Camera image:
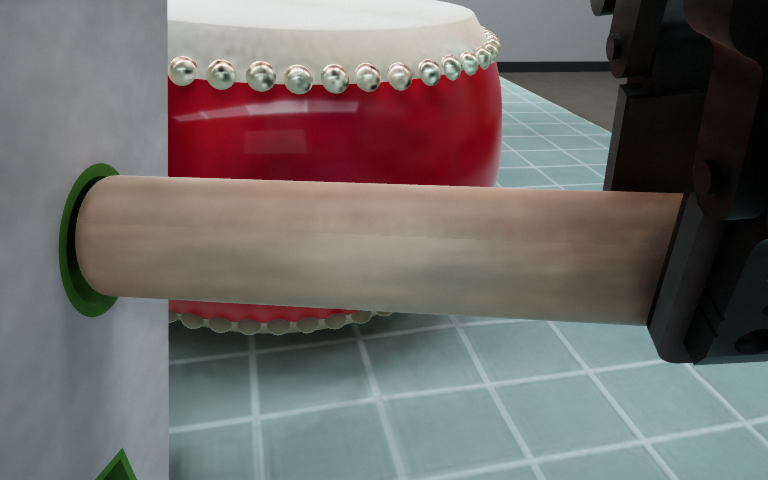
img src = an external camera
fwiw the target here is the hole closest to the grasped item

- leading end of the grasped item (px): (100, 235)
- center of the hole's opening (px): (101, 240)
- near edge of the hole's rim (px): (66, 238)
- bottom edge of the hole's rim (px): (97, 304)
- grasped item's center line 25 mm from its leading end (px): (222, 240)
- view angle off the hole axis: 65°
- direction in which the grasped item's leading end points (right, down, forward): [-1.00, -0.04, -0.01]
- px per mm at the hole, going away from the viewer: 2.3
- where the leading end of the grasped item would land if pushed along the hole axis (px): (93, 234)
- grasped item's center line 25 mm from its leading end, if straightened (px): (222, 241)
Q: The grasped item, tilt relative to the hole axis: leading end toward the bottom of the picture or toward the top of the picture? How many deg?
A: down, 1°
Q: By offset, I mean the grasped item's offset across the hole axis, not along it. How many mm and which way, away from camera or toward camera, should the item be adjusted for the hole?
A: 3.6 mm away from the camera.
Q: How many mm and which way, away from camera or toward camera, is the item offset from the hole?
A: 3.6 mm toward the camera.
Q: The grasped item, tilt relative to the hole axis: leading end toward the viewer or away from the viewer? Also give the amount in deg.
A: away, 1°
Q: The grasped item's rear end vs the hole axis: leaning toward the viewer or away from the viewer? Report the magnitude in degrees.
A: toward, 1°
